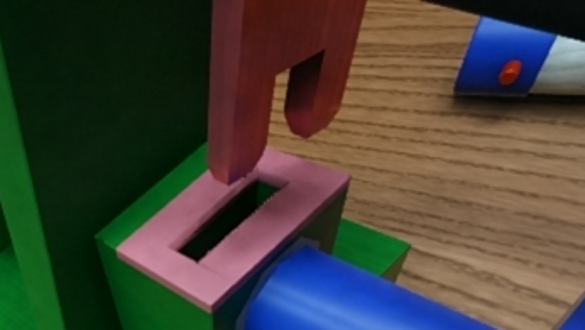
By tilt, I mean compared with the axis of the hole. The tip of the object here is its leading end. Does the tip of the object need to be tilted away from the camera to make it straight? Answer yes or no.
yes
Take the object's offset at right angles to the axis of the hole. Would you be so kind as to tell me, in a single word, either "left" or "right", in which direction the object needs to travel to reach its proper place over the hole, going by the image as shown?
left
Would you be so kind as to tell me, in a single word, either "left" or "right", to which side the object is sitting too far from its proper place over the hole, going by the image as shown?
right
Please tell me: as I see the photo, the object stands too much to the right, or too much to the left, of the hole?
Too much to the right
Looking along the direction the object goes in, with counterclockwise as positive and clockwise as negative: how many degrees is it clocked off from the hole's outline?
-6°
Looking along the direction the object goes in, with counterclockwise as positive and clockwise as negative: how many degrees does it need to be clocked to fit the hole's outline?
6°
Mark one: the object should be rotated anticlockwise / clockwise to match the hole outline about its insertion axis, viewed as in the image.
anticlockwise
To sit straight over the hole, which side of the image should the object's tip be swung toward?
Right
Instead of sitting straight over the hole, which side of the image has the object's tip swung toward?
Left
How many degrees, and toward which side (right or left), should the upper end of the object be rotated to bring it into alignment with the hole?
4° to the left
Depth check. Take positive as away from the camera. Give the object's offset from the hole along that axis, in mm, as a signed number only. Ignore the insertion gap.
-0.8
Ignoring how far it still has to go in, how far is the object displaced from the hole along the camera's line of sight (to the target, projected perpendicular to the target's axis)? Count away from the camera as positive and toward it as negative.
-0.8 mm
